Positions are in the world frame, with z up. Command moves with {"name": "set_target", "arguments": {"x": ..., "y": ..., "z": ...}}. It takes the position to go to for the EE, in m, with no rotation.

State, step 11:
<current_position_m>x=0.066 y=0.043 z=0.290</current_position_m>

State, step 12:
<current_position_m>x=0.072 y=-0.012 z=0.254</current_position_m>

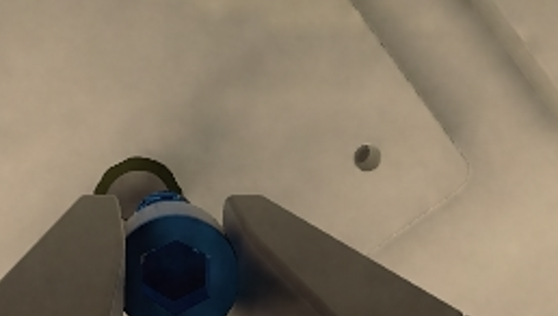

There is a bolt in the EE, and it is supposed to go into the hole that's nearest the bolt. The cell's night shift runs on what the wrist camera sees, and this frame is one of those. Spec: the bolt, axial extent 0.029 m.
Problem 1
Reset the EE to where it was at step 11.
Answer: {"name": "set_target", "arguments": {"x": 0.066, "y": 0.043, "z": 0.290}}
